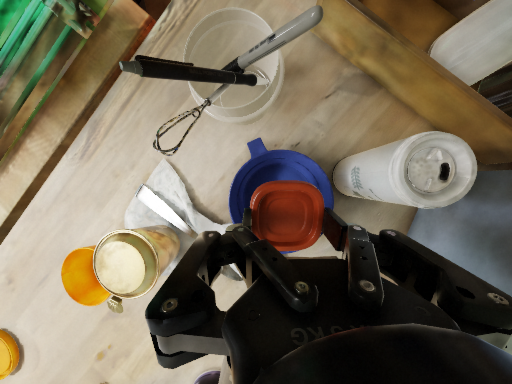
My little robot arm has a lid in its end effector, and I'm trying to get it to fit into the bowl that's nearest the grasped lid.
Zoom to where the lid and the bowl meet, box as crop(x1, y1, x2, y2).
crop(160, 130, 360, 330)
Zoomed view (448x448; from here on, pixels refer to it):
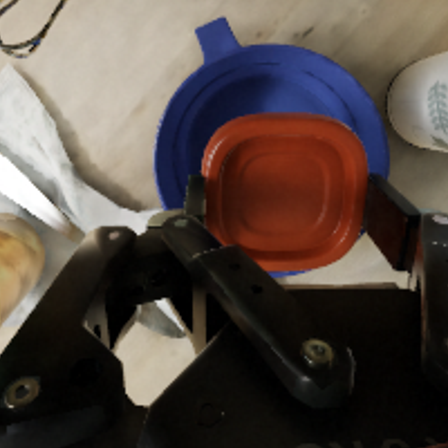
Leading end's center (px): (281, 191)
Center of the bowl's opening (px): (268, 162)
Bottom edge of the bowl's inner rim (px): (267, 273)
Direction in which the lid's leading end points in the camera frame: [-0.02, -0.26, 0.97]
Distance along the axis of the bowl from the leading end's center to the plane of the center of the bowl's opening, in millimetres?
Unclear from nearly end-on: roughly 1 to 20 mm. A look from the side would settle it.
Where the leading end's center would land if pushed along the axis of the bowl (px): (279, 186)
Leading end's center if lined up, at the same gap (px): (269, 165)
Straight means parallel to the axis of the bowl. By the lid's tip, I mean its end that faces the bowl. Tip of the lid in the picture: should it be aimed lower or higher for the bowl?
lower
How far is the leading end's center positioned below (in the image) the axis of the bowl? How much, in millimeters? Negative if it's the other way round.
10.7
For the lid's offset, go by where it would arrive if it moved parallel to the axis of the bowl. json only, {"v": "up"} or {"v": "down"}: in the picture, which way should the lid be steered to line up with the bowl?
{"v": "up"}
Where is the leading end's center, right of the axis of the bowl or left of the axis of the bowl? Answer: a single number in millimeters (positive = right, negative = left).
5.0
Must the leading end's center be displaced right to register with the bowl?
No
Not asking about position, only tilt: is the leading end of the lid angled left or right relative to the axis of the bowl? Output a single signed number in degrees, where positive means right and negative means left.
-6
